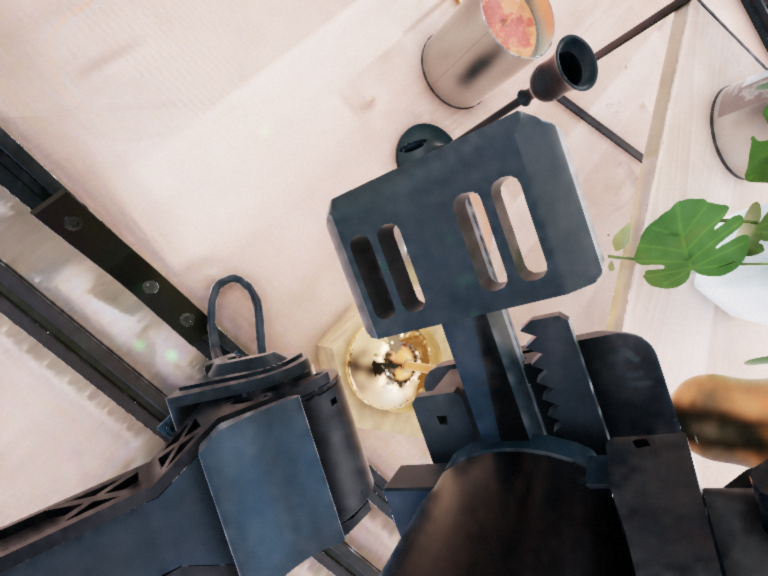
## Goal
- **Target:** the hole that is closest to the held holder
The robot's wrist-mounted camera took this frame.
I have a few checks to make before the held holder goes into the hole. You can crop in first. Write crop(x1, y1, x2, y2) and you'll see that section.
crop(250, 260, 480, 490)
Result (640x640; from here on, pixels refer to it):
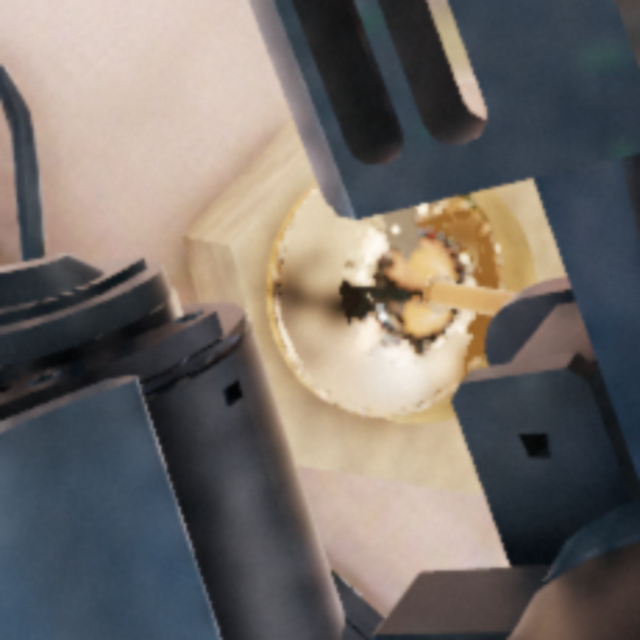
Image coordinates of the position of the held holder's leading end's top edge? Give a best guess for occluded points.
(410, 160)
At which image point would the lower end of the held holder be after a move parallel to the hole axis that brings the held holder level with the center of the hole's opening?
(385, 284)
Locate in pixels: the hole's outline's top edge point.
(452, 169)
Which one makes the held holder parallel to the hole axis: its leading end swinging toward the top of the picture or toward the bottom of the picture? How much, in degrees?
Up, 1°
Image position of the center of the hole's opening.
(427, 293)
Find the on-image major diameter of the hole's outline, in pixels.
258 px
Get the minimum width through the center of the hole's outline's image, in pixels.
225 px
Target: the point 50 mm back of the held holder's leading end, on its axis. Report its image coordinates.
(478, 299)
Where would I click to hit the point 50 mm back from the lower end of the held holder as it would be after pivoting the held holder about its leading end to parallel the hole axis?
(479, 303)
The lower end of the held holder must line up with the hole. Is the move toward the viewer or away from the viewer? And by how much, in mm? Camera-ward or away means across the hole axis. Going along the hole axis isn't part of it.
Away, 13 mm
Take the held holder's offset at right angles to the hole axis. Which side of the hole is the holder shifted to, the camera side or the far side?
The camera side, 13 mm.
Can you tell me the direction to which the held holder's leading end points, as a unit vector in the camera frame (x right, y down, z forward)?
[-0.41, 0.08, 0.91]
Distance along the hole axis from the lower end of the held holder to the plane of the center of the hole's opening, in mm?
1 mm
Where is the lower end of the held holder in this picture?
(386, 284)
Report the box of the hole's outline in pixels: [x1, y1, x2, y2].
[309, 166, 536, 423]
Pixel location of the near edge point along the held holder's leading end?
(268, 260)
